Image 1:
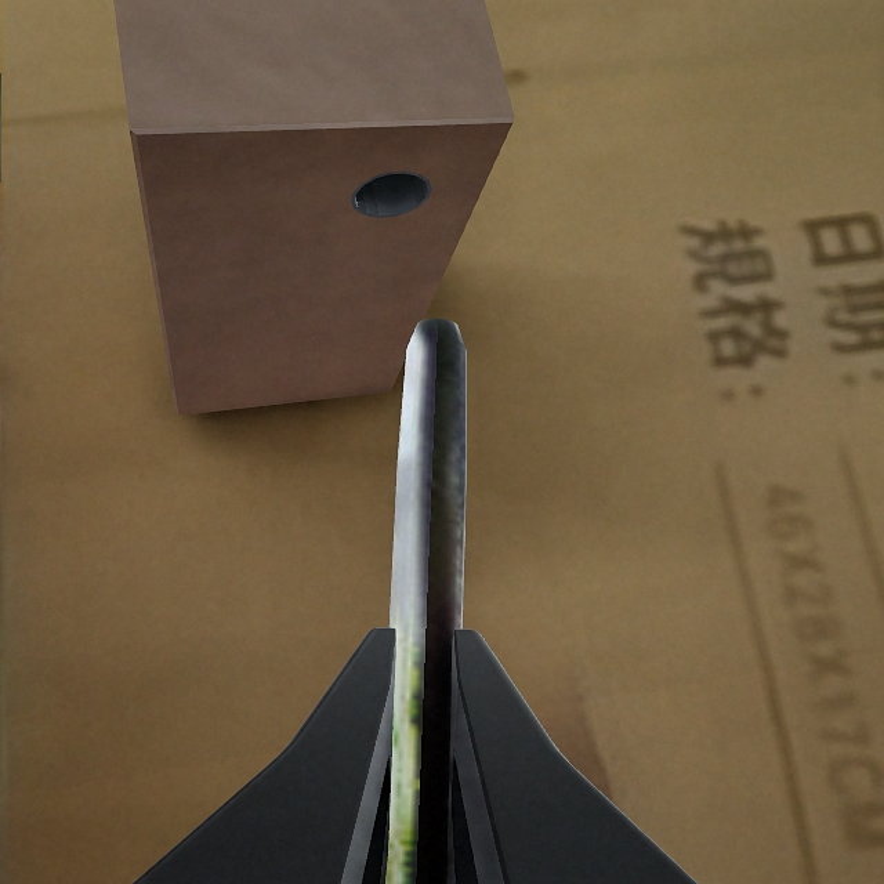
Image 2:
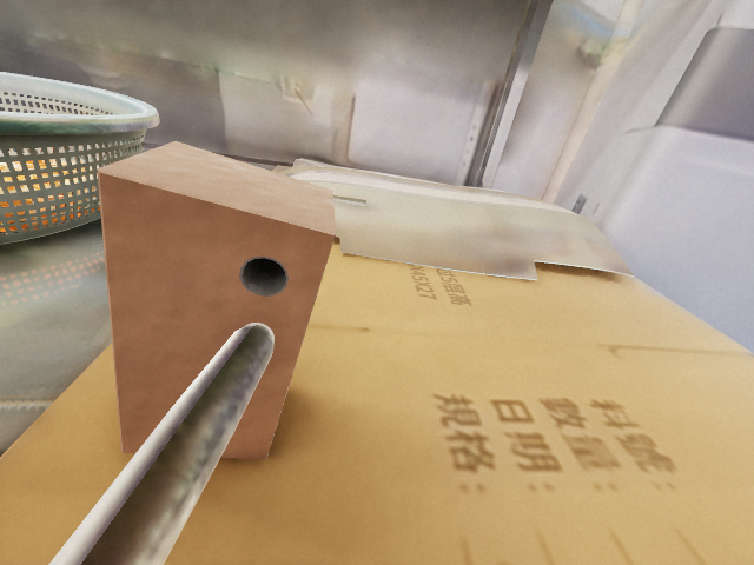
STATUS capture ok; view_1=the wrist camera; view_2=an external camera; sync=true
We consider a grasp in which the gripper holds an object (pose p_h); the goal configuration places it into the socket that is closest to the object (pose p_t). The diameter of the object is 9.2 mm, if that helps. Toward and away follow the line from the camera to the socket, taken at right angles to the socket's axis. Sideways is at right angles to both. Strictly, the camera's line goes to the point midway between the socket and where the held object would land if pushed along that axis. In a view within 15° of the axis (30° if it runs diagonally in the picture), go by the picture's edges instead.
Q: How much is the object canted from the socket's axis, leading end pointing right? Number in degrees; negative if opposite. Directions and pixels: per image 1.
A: 13.2

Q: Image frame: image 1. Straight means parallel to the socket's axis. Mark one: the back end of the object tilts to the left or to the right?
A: left

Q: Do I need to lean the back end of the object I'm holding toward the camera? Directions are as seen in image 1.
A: No.

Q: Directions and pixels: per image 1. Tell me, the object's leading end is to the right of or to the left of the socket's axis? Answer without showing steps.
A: Right

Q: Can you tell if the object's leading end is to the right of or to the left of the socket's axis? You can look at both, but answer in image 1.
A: Right

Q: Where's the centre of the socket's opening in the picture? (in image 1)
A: (391, 195)

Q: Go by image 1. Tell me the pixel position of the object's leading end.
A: (437, 323)

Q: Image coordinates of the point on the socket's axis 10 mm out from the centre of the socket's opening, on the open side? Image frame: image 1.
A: (404, 255)

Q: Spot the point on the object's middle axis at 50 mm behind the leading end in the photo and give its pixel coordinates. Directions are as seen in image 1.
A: (423, 692)

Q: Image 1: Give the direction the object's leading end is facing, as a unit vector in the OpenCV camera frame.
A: [0.03, -0.96, 0.29]

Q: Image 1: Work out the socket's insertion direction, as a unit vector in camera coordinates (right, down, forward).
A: [-0.20, -0.94, 0.27]

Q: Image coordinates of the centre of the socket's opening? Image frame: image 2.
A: (264, 277)

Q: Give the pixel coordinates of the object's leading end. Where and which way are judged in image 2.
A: (260, 332)

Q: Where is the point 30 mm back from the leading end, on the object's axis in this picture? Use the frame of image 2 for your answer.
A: (154, 496)

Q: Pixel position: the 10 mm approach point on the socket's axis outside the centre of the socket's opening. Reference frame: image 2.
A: (257, 299)

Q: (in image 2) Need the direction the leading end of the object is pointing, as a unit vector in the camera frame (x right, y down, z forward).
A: [0.09, -0.50, 0.86]

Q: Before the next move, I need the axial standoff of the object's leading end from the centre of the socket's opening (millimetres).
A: 21.2 mm

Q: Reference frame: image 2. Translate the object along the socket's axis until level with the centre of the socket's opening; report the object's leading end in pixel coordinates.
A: (275, 278)

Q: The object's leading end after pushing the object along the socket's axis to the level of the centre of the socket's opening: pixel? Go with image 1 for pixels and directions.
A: (409, 193)

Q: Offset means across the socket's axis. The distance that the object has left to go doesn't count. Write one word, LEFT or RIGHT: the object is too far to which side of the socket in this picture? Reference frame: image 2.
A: RIGHT

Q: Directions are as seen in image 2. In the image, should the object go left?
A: Yes

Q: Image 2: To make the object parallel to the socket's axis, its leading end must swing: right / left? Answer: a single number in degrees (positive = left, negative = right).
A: 12.9

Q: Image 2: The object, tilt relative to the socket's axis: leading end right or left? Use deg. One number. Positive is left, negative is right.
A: -12.9
